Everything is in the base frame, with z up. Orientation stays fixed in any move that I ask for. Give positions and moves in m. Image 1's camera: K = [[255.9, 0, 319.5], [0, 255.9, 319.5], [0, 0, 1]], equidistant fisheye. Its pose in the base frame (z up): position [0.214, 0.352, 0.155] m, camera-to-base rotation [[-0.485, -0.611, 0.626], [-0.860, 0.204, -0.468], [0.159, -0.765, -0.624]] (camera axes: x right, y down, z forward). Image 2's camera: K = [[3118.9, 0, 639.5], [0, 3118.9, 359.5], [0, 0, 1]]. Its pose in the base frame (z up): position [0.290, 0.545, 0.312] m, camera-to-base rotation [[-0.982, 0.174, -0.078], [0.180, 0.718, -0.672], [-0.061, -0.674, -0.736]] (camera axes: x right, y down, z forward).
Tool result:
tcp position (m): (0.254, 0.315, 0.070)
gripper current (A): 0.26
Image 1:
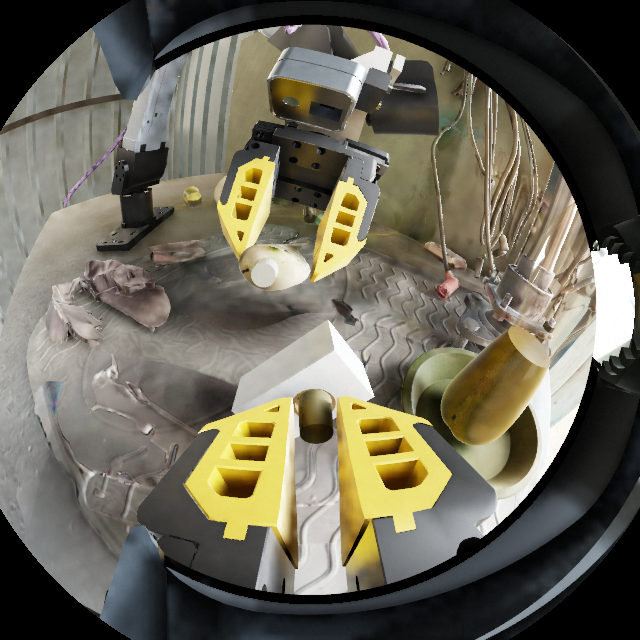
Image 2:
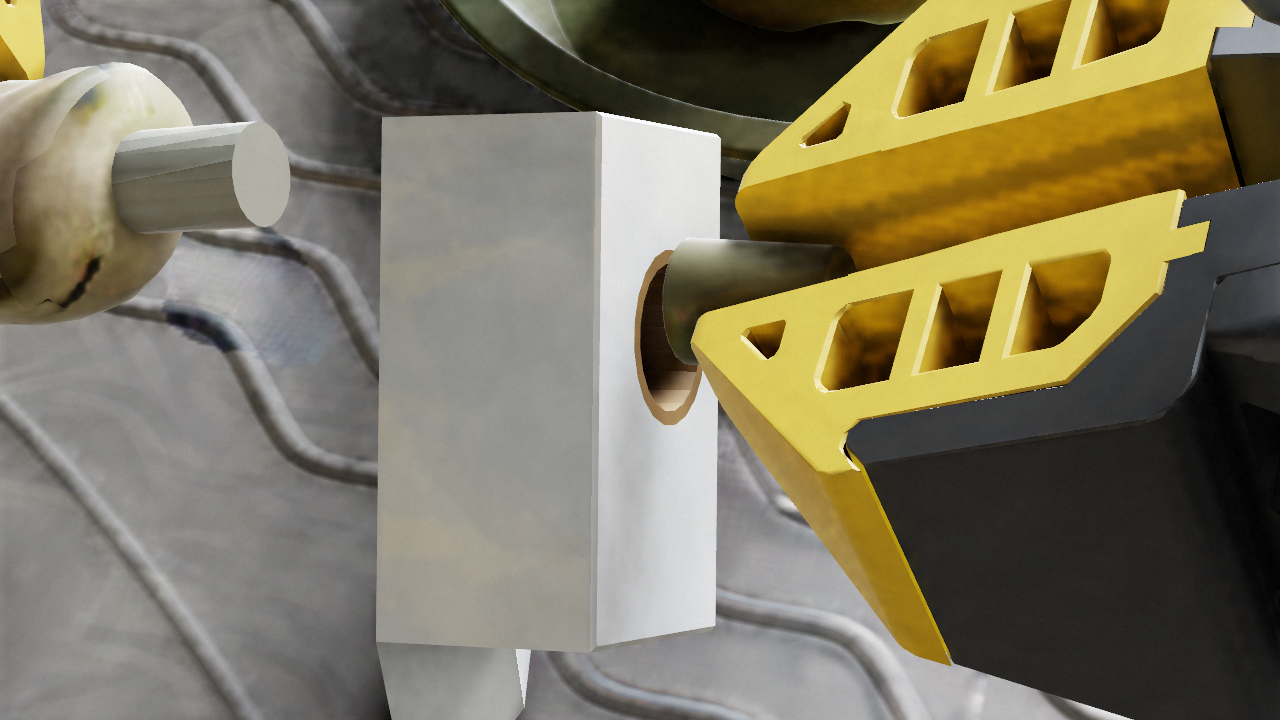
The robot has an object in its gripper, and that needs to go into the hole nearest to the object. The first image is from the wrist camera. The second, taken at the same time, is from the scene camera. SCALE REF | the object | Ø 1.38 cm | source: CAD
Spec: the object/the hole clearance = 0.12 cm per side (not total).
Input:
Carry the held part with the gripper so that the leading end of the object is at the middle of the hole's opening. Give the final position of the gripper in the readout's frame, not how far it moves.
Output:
(0.256, 0.313, 0.063)
